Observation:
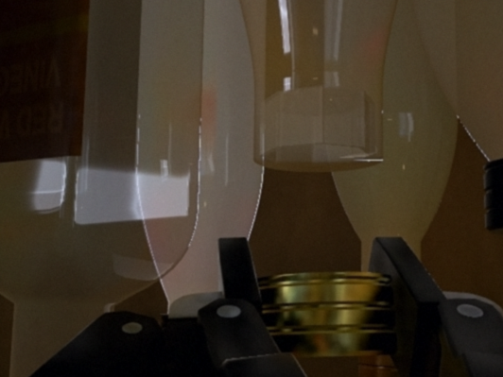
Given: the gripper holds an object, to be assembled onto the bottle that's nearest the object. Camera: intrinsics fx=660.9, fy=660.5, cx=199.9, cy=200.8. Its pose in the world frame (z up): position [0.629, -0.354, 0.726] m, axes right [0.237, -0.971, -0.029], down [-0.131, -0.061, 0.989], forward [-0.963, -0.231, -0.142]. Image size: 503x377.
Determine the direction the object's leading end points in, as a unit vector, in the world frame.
[-0.09, 0.03, -1.00]
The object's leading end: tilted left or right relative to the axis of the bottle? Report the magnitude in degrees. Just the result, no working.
4° left
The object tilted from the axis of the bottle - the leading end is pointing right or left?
Left
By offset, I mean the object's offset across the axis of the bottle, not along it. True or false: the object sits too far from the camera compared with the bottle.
False
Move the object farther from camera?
Yes
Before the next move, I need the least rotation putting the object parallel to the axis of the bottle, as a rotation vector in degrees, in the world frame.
[-2, -5, 0]
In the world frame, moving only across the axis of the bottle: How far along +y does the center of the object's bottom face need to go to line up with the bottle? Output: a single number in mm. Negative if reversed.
-1.8
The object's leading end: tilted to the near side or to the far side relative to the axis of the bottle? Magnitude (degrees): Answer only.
4° to the far side
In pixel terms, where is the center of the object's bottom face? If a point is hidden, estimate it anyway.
[317, 279]
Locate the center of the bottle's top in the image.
[317, 160]
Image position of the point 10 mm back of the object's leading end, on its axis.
[320, 322]
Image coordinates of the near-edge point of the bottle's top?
[317, 145]
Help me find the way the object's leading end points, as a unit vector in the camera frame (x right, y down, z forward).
[-0.02, -0.98, 0.22]
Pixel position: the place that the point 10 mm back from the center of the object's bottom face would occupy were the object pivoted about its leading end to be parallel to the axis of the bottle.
[317, 322]
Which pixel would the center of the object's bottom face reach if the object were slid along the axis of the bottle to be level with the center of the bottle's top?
[318, 156]
